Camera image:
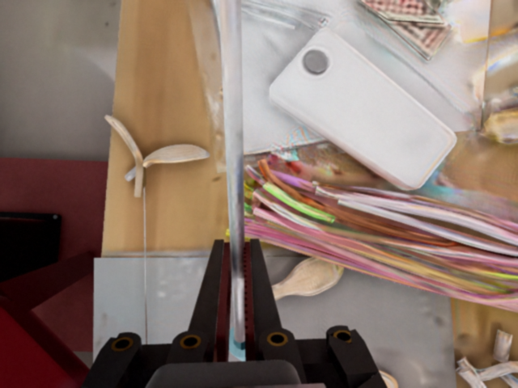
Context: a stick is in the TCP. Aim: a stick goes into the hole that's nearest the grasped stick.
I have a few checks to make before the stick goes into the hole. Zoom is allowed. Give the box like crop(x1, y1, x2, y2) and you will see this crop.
crop(180, 280, 280, 380)
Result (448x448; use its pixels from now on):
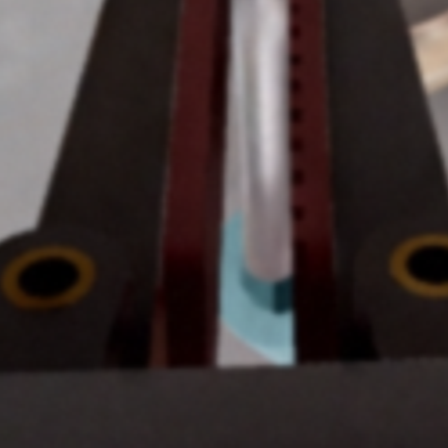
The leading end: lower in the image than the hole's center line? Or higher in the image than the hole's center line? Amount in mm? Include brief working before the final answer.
Leading end at (270, 259), hole at (281, 269)
Gap along the axis ≈ 9.1 mm
Pushed straight in, it lands at (282, 270)
Its miss has a component of 1.2 px down in the image
Scale that way ≈ 7.71 px/mm
Offset = 1.2 / 7.71 = 0.2 mm
So: Lower, 0.2 mm
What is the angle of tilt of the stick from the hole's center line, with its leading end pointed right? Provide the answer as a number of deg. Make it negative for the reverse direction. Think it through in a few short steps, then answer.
Leading end at (270, 259)
30 mm back along its center line: (266, 121)
If it were straight, that would be at (225, 215)
The difference has a component of 34.4 px right
At about 8.23 px/mm, that's 34.4 / 8.23 = 4.2 mm
Its rear end leans asin(4.2 / 30) = 8° that way, so its leading end points left
So: -8
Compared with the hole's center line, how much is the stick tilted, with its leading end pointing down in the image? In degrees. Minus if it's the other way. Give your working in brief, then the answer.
Leading end at (270, 259)
30 mm back along its center line: (266, 121)
If it were straight, that would be at (225, 215)
The difference has a component of 97.2 px up in the image
At about 8.55 px/mm, that's 97.2 / 8.55 = 11.4 mm
Its rear end leans asin(11.4 / 30) = 22° that way, so its leading end points down in the image
So: 22
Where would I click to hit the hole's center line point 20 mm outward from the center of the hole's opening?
(253, 243)
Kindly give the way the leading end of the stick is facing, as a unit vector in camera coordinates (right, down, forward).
[-0.01, 0.78, 0.63]
